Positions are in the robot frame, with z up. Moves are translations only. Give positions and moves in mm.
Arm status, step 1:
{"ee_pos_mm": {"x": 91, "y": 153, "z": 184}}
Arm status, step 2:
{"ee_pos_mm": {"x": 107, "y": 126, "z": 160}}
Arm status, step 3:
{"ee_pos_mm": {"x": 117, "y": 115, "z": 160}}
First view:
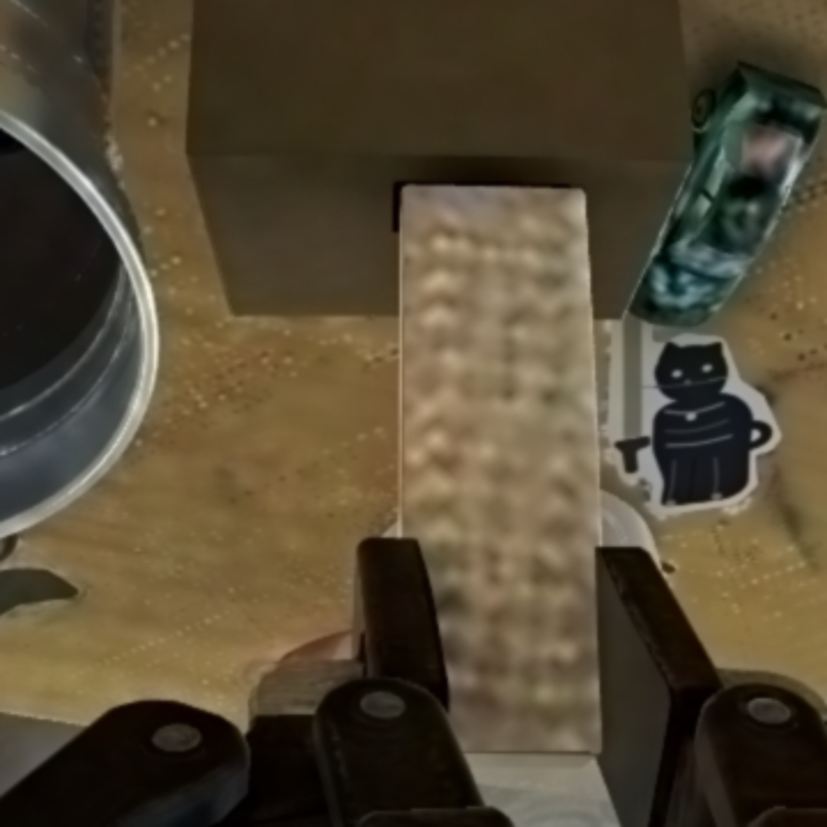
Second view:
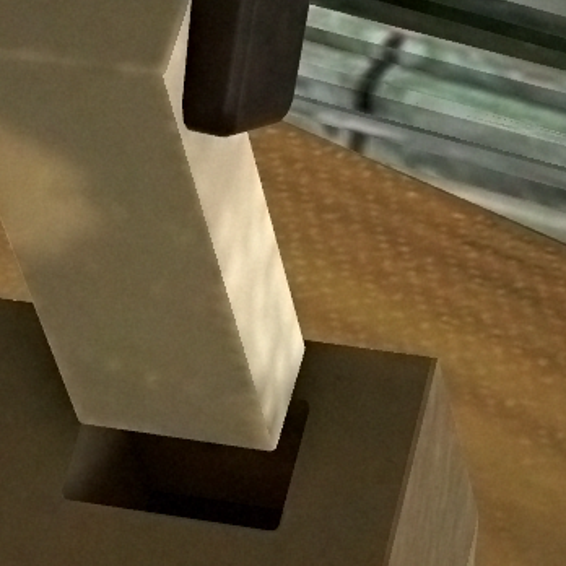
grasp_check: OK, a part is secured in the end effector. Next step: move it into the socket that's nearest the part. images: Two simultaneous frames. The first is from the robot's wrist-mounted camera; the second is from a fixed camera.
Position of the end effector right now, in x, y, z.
{"x": 117, "y": 115, "z": 160}
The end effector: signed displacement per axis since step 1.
{"x": 26, "y": -38, "z": -24}
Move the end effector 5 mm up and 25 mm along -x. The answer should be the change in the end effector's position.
{"x": -25, "y": 0, "z": 5}
